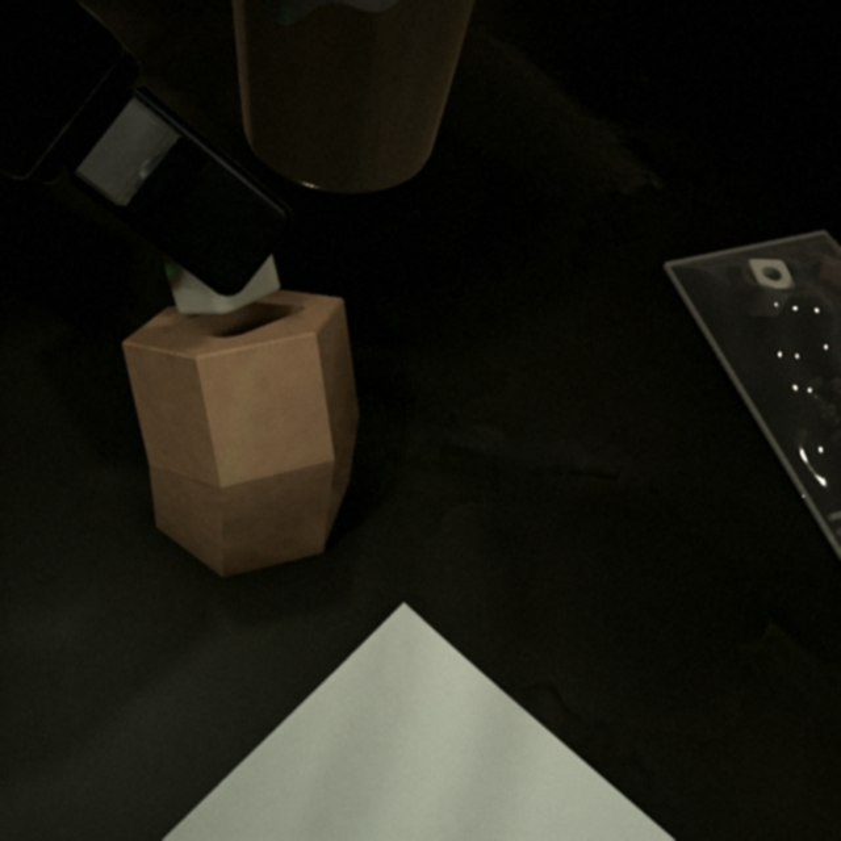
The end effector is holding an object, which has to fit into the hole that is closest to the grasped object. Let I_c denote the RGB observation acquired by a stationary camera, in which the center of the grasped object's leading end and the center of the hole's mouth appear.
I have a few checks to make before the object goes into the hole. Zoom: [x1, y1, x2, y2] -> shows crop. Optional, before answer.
[130, 220, 380, 470]
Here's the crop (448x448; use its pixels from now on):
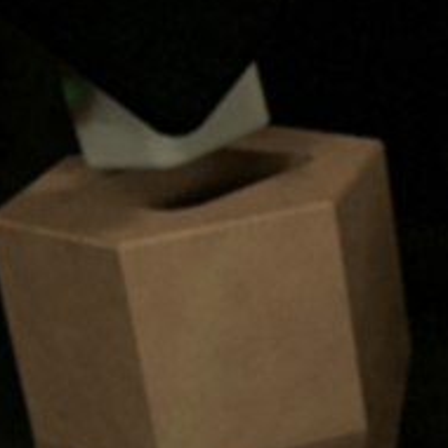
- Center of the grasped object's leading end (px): [179, 147]
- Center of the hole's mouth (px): [190, 177]
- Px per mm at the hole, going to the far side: 2.3
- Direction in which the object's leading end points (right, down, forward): [0.19, 0.91, 0.38]
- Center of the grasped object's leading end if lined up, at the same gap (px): [185, 151]
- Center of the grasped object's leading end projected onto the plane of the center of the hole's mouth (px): [184, 173]

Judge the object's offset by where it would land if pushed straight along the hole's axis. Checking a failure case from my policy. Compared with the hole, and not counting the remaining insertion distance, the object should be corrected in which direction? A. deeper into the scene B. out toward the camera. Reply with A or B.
B

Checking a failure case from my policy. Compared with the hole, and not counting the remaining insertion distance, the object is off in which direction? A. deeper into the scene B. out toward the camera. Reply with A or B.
A

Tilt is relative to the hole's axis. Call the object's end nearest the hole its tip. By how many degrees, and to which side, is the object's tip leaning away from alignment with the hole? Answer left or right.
5 degrees, right

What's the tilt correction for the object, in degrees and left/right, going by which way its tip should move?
5° left

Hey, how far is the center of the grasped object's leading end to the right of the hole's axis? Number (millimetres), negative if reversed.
-0.6
